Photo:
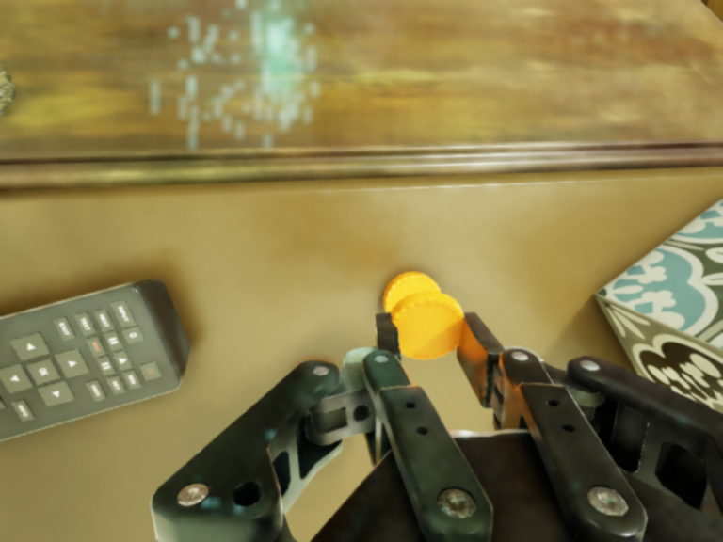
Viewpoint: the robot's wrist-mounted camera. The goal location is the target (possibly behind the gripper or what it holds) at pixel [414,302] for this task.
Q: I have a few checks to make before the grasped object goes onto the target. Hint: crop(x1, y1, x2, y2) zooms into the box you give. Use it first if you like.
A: crop(320, 220, 530, 430)
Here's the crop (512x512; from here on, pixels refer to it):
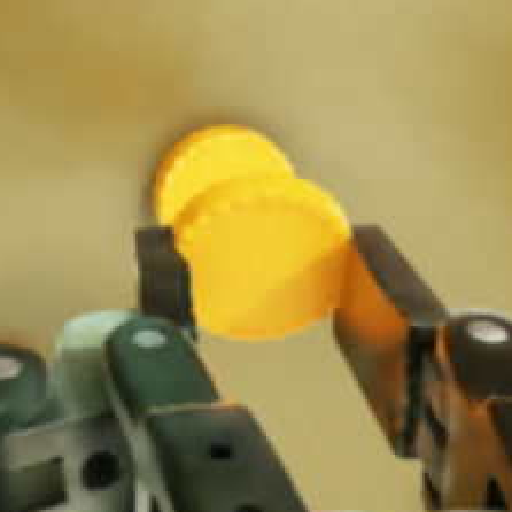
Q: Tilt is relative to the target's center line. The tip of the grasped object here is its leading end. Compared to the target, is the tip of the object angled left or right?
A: Right.
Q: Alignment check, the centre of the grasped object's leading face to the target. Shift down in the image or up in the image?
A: down
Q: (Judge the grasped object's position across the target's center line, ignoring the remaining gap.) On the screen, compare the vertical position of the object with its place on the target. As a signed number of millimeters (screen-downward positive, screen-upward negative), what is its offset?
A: -9 mm
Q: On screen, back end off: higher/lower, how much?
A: Lower, 15°
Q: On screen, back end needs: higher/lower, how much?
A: Higher, 15°
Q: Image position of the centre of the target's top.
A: [229, 201]
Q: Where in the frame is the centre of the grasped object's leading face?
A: [255, 247]
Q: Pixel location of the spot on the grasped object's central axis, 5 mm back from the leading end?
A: [260, 265]
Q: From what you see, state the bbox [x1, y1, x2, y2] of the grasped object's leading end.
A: [164, 170, 348, 316]
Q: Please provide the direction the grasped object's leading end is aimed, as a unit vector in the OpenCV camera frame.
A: [-0.01, -0.51, 0.86]
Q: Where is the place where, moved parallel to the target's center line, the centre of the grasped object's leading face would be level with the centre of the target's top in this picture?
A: [187, 163]
